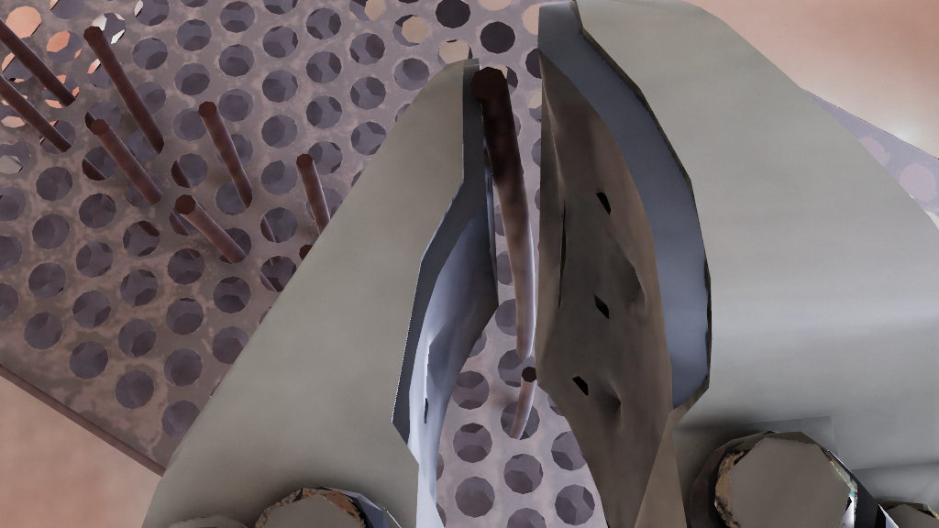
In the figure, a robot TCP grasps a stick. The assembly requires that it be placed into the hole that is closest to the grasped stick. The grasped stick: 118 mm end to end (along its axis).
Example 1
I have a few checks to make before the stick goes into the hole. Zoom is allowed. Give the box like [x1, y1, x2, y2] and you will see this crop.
[470, 330, 570, 430]
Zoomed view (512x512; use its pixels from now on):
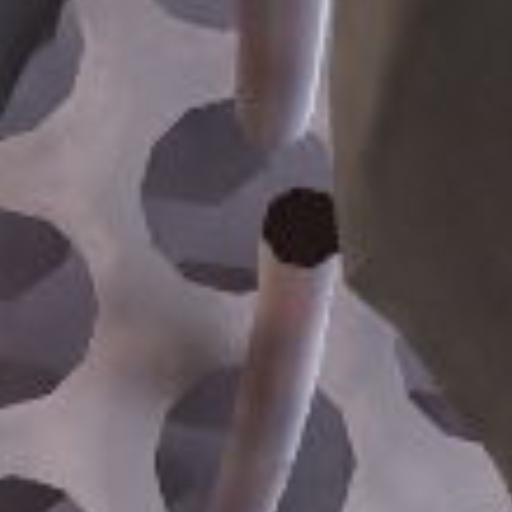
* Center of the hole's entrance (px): (238, 195)
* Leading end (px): (274, 112)
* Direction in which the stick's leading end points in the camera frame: [0.07, 0.27, 0.96]

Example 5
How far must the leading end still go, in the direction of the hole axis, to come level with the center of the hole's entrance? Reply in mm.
Unclear from nearly end-on: probably 13 to 36 mm. A look from the side would settle it.
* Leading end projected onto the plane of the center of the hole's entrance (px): (253, 202)
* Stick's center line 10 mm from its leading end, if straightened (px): (287, 57)
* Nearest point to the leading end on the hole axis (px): (258, 103)

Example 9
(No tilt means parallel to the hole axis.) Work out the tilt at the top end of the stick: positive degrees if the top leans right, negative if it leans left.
-4°

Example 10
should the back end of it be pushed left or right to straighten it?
right
